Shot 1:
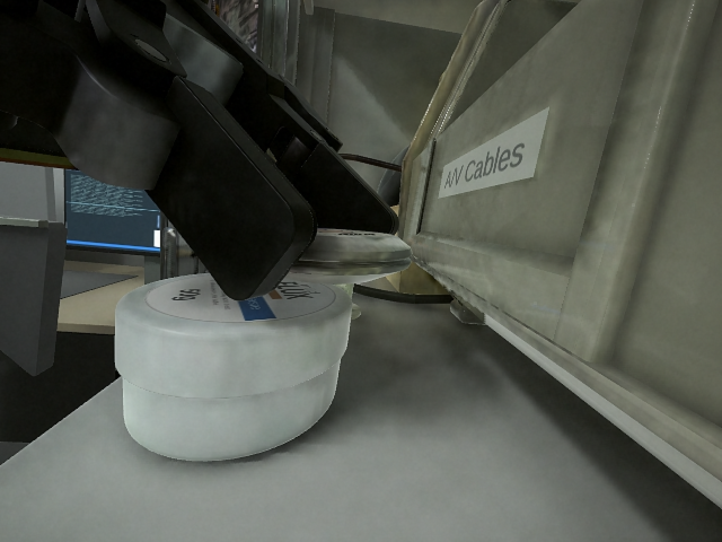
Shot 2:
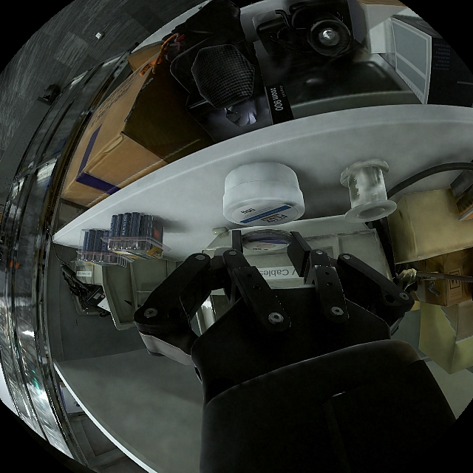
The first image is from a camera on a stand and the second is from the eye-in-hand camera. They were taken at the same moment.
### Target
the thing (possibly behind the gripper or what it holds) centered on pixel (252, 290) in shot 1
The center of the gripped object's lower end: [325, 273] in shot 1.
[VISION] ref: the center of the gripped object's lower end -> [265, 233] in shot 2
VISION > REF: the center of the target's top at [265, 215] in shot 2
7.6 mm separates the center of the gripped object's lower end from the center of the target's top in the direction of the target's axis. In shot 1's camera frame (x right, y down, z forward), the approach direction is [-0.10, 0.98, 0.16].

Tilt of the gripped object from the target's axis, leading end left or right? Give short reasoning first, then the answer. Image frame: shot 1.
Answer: Leading end at [325, 273]
10 mm back along its center line: [326, 233]
If it were straight, that would be at [328, 234]
The difference has a component of 1.6 px left
At about 4.0 px/mm, that's 1.6 / 4.0 = 0.4 mm
Its tail end leans asin(0.4 / 10) = 2° that way, so its leading end points right
Final answer: right

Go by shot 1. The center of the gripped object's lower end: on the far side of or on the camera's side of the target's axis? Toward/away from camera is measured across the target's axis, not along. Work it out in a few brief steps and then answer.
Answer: Shot 1: leading end at [325, 273], target at [252, 290]
Shot 2: leading end at [265, 233], target at [265, 215]
Let g be the gap along the axis, d the offset away from shot 1's camera, and s the offset to the right in shot 1
s ≈ 18.5 mm
In shot 1 it looks 4.7 mm out along the axis: 0.97 g + 0.24 d - 0.03 s = 4.7
In shot 2 it looks -0.4 mm across the axis (right is positive): 0.9 d + 0.43 s = -0.4
Solving: g = 7.7 mm, d = -9.3 mm
Final answer: camera's side
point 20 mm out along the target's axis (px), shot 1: [255, 216]
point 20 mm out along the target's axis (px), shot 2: [266, 243]
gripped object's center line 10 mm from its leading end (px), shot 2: [266, 245]
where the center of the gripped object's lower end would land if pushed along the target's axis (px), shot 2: [265, 224]
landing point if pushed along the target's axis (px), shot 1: [322, 302]

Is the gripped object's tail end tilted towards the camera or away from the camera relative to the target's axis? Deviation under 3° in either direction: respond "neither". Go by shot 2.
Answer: neither

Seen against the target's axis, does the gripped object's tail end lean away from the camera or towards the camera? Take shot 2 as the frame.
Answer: towards
